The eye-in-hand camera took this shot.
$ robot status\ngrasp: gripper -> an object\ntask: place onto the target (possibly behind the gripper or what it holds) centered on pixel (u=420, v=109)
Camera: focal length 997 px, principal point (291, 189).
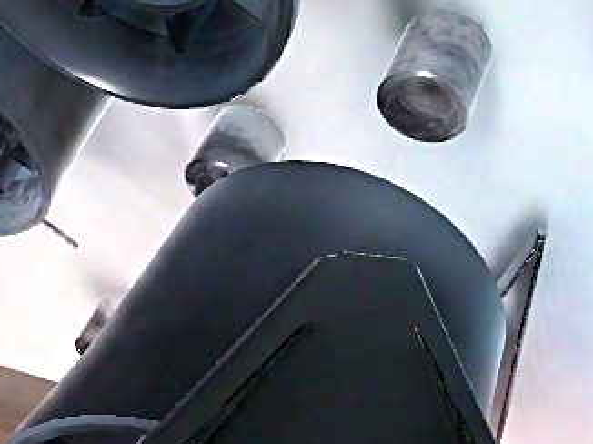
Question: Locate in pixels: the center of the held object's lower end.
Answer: (332, 301)
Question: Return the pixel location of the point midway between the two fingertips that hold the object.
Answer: (226, 392)
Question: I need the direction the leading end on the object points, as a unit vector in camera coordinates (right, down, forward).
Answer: [0.32, -0.58, 0.75]
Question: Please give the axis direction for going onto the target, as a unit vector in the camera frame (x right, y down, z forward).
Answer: [0.36, -0.71, 0.61]
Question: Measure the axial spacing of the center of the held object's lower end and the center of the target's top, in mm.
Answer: 49
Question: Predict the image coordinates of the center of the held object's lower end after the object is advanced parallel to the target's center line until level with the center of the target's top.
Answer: (422, 90)
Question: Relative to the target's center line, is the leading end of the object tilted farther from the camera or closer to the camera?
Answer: Farther
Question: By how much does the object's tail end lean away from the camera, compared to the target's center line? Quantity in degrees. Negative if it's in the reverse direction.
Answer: -11
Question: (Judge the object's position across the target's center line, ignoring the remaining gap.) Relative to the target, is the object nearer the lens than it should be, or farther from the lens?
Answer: Nearer
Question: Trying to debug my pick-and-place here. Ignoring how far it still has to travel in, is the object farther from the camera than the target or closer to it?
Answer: Closer
